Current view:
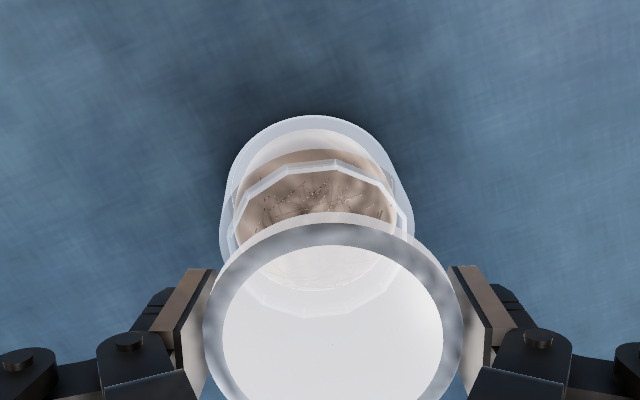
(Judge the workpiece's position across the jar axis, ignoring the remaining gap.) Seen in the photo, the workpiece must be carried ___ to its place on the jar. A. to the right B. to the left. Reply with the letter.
B

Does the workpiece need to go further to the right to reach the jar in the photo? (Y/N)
N

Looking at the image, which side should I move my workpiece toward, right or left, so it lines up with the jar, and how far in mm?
Left, 1 mm

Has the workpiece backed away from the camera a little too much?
No

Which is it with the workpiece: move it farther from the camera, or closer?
Move it farther from the camera, 1 mm.

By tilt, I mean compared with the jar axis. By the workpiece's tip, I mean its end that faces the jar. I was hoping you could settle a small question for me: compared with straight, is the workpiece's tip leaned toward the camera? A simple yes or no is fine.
No

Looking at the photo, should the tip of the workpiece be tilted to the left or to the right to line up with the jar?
To the left.
